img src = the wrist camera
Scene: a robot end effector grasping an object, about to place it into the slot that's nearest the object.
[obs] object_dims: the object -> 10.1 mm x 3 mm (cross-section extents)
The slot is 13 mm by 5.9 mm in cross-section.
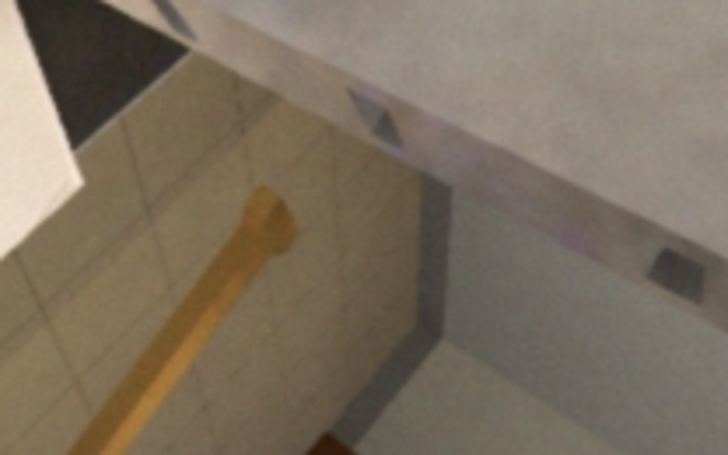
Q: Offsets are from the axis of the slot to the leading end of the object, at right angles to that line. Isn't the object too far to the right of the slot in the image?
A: No

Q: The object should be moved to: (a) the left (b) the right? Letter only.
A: b

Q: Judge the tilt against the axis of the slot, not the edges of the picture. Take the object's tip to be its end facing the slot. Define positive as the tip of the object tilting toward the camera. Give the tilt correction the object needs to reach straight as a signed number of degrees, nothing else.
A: 4

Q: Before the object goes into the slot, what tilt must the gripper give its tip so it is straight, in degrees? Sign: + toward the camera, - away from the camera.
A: +4°
